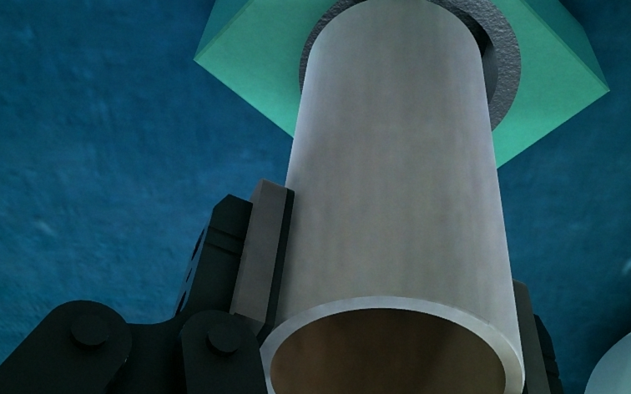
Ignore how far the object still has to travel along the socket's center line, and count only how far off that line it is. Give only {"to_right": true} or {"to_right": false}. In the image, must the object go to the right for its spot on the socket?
{"to_right": true}
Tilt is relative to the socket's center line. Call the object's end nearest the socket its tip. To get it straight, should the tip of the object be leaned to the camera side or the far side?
Lean it 2° to the far side.
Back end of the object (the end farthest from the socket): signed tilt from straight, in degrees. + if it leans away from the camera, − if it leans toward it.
2°
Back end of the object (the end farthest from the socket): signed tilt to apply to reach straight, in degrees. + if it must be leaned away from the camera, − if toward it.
-2°
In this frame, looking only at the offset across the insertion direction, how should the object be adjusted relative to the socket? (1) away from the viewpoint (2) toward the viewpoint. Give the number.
1
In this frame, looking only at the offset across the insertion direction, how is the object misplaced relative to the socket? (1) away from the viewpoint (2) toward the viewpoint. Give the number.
2
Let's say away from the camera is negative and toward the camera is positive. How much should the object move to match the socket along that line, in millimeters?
-5.1 mm
